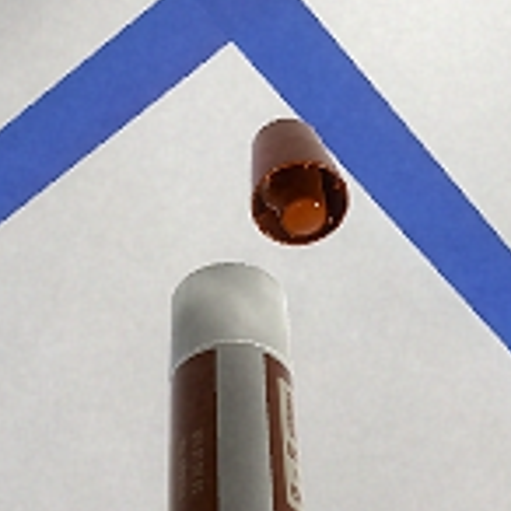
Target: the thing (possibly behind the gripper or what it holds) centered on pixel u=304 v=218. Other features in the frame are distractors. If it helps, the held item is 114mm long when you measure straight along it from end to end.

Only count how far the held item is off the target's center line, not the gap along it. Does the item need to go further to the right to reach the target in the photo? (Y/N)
Y
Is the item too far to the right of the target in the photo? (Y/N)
N
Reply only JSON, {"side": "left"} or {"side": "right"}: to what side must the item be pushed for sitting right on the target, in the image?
{"side": "right"}
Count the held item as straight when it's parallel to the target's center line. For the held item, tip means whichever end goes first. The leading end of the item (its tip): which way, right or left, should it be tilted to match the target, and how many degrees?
Left, 5°
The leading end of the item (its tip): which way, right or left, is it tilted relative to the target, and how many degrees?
Right, 5°
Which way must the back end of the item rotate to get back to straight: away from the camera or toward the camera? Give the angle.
Toward the camera, 8°
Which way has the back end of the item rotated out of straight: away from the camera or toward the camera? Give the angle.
Away from the camera, 8°
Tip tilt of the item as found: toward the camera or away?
As found, the tip is tilted 8° toward the camera.
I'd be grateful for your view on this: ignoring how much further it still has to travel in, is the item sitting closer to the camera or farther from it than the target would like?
closer
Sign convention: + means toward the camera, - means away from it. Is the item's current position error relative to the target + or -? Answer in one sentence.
The error is +.
